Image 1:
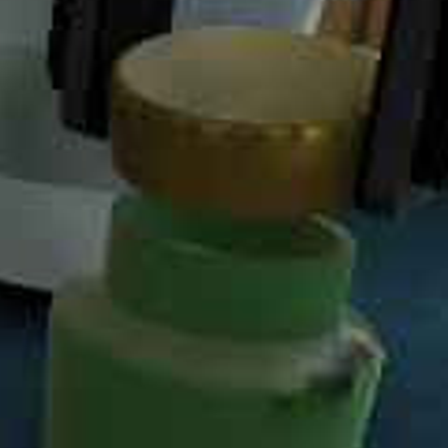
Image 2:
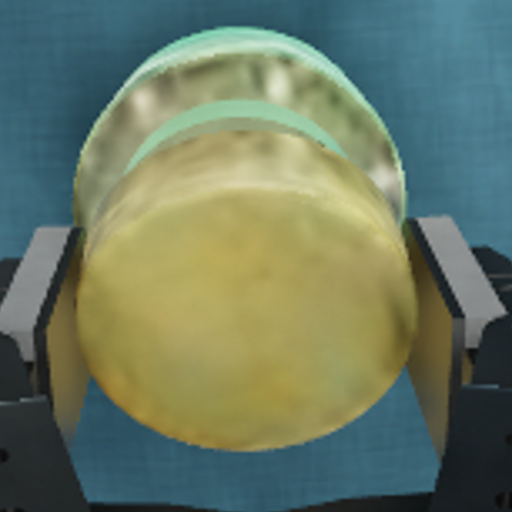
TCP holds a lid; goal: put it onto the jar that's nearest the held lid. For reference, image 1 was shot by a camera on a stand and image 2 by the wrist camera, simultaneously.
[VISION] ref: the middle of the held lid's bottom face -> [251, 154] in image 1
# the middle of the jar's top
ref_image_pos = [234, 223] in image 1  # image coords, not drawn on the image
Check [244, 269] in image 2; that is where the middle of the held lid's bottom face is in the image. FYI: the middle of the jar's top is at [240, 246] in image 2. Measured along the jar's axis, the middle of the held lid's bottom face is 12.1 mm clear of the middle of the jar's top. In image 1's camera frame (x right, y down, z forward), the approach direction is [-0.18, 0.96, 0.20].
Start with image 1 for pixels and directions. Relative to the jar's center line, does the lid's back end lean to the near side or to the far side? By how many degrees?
13° to the near side
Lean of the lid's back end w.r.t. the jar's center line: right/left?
left
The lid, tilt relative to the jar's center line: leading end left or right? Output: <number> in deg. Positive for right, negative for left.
6
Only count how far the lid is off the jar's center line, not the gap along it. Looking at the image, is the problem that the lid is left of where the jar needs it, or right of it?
It's right of it.
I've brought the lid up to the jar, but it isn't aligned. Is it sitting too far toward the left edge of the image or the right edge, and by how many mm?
The right edge, 0.8 mm
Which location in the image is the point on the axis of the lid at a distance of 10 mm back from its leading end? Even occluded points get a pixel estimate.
[254, 98]
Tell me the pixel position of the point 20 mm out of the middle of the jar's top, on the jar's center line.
[254, 107]
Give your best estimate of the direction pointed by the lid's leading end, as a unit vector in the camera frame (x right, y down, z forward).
[-0.10, 0.90, 0.43]
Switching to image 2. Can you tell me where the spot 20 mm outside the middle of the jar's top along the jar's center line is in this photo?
[241, 294]
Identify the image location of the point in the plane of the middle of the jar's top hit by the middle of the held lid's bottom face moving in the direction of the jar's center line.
[244, 242]
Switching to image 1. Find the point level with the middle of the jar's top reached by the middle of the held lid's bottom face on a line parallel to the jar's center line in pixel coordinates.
[239, 223]
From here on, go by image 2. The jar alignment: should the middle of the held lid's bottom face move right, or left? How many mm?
0.6 mm left
